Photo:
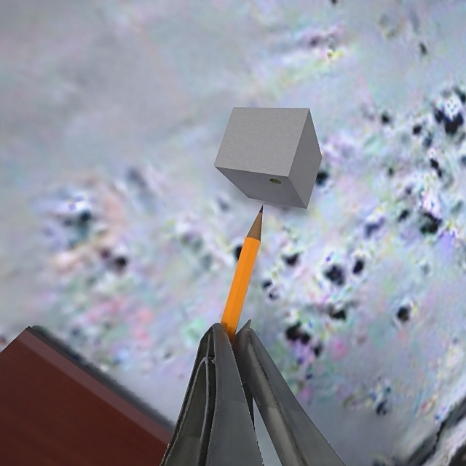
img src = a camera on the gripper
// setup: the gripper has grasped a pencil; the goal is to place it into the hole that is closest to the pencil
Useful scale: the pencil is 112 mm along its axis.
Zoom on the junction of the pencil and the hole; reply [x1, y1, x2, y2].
[170, 130, 310, 270]
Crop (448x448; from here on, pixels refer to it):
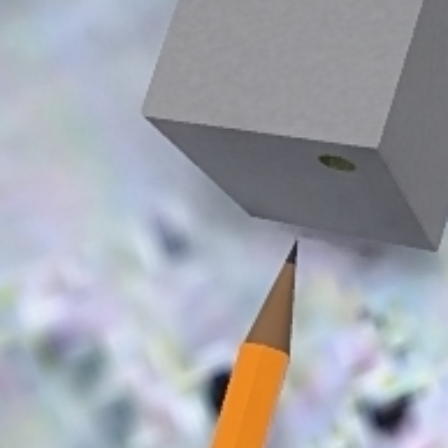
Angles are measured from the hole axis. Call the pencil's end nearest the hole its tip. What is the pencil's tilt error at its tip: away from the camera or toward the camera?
The tip is off by 5° away from the camera.
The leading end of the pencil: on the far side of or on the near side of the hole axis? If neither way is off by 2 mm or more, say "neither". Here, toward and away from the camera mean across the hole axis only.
near side
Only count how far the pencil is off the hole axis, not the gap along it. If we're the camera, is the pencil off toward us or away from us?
toward us
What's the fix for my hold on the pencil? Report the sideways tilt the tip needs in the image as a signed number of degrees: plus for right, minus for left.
2°
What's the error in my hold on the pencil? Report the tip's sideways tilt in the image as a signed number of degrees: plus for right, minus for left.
-2°
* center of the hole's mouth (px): (337, 163)
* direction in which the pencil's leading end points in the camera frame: [0.28, -0.94, 0.19]
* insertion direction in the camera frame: [0.31, -0.95, 0.10]
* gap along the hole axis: 14.0 mm
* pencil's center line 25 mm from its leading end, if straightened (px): (244, 405)
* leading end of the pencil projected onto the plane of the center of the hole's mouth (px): (325, 148)
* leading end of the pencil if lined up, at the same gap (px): (310, 250)
